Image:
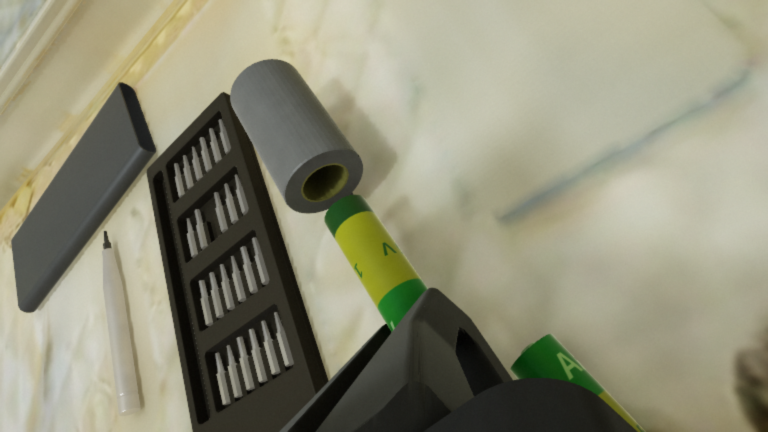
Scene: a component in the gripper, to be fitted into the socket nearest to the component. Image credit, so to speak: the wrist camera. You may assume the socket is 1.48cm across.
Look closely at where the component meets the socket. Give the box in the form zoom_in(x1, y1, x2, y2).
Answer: zoom_in(230, 50, 480, 300)
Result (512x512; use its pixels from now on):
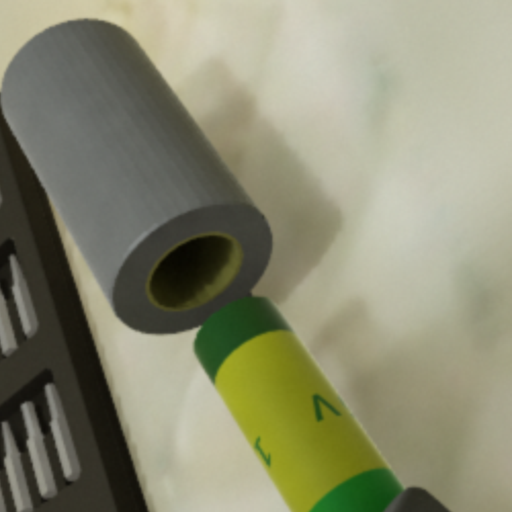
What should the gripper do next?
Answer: It's lined up and straight, so push it straight in.
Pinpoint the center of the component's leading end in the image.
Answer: (235, 329)
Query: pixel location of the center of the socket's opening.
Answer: (195, 272)
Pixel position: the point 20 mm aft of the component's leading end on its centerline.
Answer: (302, 432)
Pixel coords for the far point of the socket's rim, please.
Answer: (211, 297)
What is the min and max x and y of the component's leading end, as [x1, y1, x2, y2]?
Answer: [192, 294, 277, 363]
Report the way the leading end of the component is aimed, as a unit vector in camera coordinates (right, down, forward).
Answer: [-0.50, -0.70, 0.52]
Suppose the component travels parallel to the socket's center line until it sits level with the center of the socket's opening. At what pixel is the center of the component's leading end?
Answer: (198, 271)
